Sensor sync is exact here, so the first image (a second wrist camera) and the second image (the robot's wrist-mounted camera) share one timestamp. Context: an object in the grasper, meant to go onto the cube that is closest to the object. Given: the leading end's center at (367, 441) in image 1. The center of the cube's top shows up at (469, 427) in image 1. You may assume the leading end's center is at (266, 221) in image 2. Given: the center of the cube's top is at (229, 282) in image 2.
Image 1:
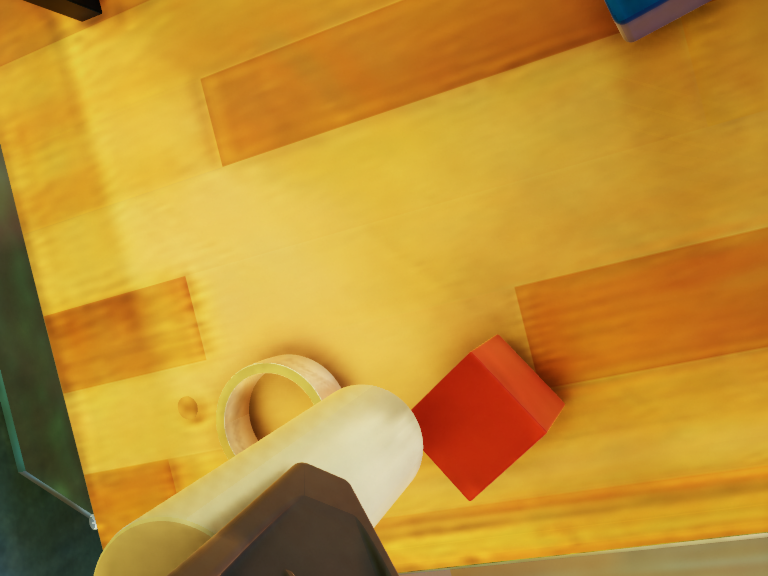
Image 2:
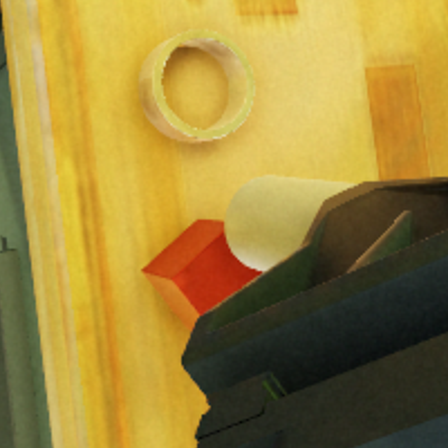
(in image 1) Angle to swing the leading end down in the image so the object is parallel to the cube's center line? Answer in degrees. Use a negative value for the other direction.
+1
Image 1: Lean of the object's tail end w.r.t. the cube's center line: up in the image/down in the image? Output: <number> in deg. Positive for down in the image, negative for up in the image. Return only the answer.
+1
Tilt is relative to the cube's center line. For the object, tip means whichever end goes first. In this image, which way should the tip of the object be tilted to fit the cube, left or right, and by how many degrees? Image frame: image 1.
Right, 4 degrees
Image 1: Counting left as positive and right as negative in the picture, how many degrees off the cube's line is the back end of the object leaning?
-4°
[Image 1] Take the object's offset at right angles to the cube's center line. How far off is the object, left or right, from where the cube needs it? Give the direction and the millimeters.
20.2 mm left
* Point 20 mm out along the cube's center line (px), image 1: (447, 448)
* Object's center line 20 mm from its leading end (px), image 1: (339, 466)
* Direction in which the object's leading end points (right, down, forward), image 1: [0.29, -0.11, 0.95]
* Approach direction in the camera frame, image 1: [0.36, -0.09, 0.93]
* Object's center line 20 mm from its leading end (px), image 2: (298, 228)
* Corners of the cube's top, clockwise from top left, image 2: (171, 279), (235, 220), (282, 284), (224, 346)
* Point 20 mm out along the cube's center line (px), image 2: (258, 288)
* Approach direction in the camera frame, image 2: [-0.55, 0.11, 0.83]
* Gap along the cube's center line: 20.6 mm
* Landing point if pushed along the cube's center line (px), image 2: (236, 220)
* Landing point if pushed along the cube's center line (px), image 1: (396, 421)
